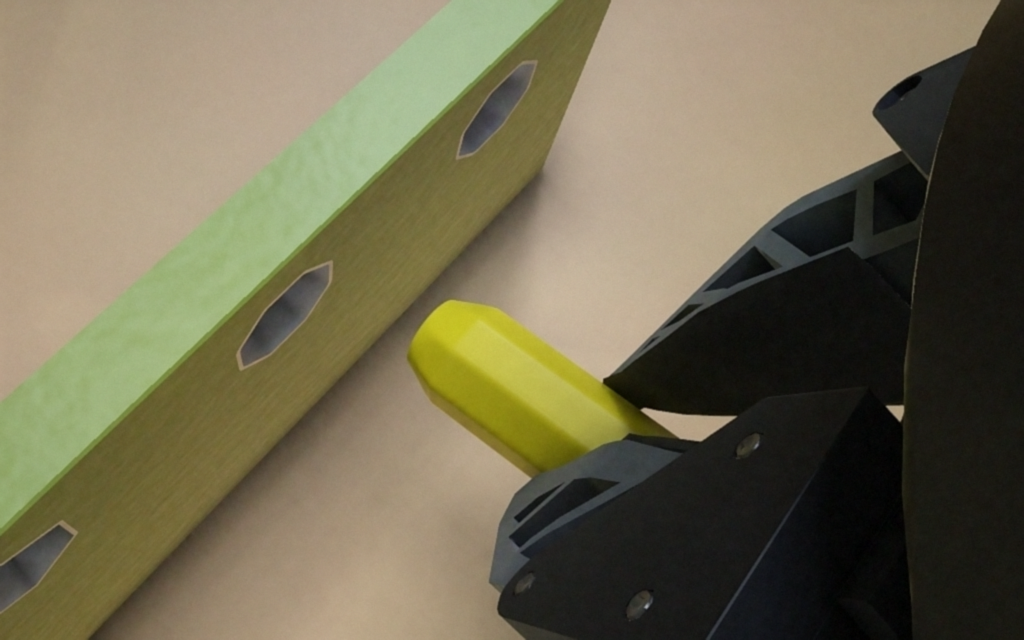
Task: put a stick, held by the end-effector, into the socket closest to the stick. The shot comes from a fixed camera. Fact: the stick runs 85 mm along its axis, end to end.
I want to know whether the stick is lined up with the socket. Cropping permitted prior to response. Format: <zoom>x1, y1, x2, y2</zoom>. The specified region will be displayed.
<zoom>160, 0, 740, 580</zoom>
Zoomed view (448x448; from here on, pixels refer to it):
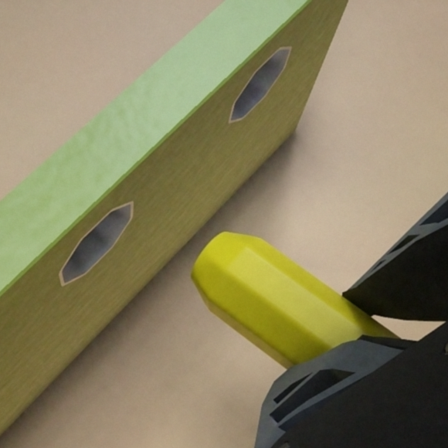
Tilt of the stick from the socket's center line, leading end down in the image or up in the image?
Down
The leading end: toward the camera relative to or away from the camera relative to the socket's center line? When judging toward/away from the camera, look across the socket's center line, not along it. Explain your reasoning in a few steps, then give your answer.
Leading end at (209, 255), socket at (97, 243)
Gap along the axis ≈ 22.7 mm
Pushed straight in, it lands at (128, 187)
Its miss has a component of 14.5 px toward the camera
Scale that way ≈ 1.25 px/mm
Offset = 14.5 / 1.25 = 11.6 mm
Answer: Toward
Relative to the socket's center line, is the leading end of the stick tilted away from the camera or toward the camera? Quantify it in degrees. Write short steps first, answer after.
If it were straight, the stick would be seen about 81° from end-on
It's seen about 72° from end-on
Its tail end leans 81 - 72 = 9° toward the camera, so its leading end points away from the camera
Answer: Away, 9°
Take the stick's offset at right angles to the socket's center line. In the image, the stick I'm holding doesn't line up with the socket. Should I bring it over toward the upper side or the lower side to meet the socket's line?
lower
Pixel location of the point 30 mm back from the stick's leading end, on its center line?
(324, 340)
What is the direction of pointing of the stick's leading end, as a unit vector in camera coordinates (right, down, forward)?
[-0.79, -0.56, 0.25]
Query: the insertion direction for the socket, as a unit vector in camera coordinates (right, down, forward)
[-0.76, -0.64, 0.10]
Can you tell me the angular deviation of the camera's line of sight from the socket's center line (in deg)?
75°
